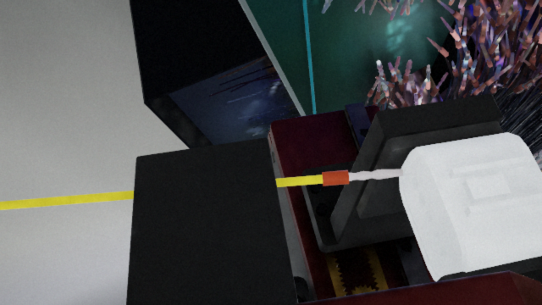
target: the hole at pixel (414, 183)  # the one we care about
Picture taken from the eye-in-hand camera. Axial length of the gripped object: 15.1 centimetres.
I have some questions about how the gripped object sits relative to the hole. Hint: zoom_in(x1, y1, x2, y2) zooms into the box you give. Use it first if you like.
zoom_in(260, 90, 430, 260)
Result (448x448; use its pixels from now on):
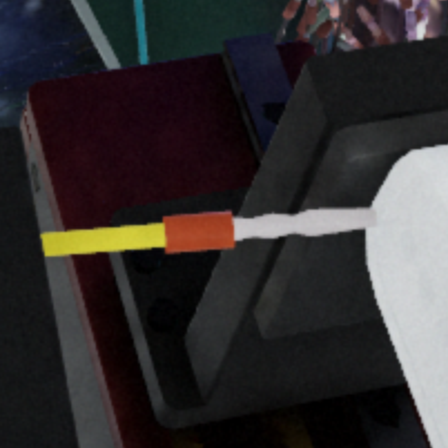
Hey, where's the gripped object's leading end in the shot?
(375, 217)
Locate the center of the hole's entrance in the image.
(405, 247)
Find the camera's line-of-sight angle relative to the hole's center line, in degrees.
66
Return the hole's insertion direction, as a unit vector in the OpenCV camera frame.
[0.97, -0.15, 0.18]
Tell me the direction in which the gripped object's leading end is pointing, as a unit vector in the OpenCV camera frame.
[1.00, -0.08, -0.03]
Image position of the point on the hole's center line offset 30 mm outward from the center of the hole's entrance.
(54, 309)
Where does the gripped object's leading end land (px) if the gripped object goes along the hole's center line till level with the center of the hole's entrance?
(391, 214)
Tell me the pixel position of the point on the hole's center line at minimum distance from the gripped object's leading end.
(389, 250)
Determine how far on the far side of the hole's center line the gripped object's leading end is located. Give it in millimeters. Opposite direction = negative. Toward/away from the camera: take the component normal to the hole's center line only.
+2
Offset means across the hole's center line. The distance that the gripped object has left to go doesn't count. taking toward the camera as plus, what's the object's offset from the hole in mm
-2 mm
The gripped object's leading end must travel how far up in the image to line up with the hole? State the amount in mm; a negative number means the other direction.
-3
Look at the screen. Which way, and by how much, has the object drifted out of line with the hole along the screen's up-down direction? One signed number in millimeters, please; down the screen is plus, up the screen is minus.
-3 mm
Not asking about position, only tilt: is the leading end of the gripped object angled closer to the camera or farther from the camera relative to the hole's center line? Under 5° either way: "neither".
closer
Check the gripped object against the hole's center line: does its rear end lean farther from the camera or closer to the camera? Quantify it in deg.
12° farther
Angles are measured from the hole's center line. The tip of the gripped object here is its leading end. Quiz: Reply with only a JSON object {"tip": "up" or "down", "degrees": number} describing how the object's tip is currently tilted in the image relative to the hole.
{"tip": "down", "degrees": 5}
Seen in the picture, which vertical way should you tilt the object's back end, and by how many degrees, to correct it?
Down, 5°
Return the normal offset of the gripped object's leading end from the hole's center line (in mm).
3
